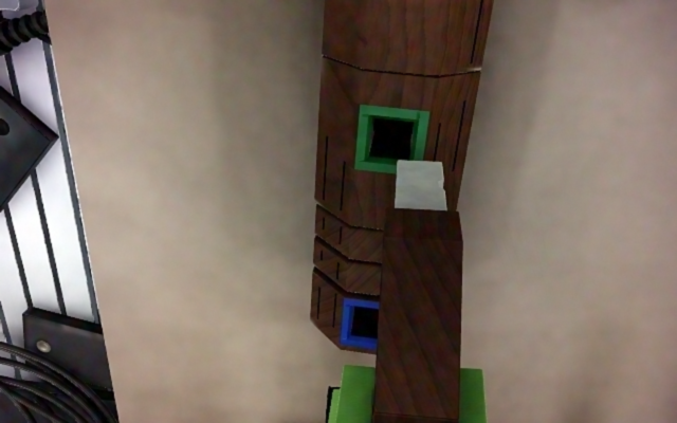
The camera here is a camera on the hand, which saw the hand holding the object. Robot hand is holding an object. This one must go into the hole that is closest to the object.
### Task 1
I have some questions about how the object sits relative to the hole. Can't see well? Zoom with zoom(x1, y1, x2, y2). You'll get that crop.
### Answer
zoom(300, 90, 520, 310)
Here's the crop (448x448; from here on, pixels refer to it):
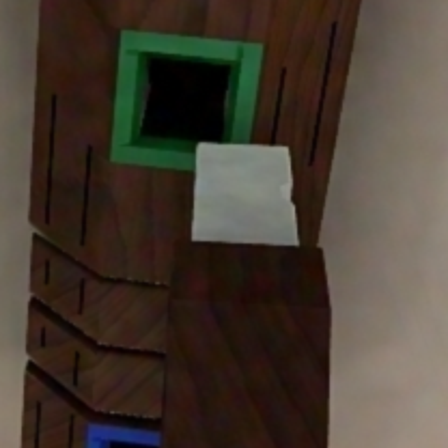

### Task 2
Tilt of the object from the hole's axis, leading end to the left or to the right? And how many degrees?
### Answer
left, 1°

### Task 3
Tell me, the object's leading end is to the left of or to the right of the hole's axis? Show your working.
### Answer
Leading end at (239, 173), hole at (184, 104)
Gap along the axis ≈ 17.7 mm
Pushed straight in, it lands at (240, 128)
Its miss has a component of 57.7 px to the right
Scale that way ≈ 6.67 px/mm
Offset = 57.7 / 6.67 = 8.7 mm
Final answer: right

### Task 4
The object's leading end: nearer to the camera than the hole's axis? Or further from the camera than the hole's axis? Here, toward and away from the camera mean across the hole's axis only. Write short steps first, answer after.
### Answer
Leading end at (239, 173), hole at (184, 104)
Gap along the axis ≈ 17.7 mm
Pushed straight in, it lands at (240, 128)
Its miss has a component of 20.0 px further from the camera
Scale that way ≈ 6.3 px/mm
Offset = 20.0 / 6.3 = 3.2 mm
Final answer: further

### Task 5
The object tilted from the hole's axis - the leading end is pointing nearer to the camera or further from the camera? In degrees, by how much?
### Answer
nearer, 5°

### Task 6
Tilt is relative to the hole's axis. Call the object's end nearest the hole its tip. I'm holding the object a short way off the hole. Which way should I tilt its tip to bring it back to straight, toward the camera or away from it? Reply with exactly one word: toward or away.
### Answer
away
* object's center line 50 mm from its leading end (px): (243, 400)
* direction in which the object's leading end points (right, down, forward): [0.11, -0.51, 0.85]
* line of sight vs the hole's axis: 19°
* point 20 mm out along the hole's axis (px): (177, 153)
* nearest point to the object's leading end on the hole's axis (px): (178, 147)
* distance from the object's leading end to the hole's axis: 9.2 mm
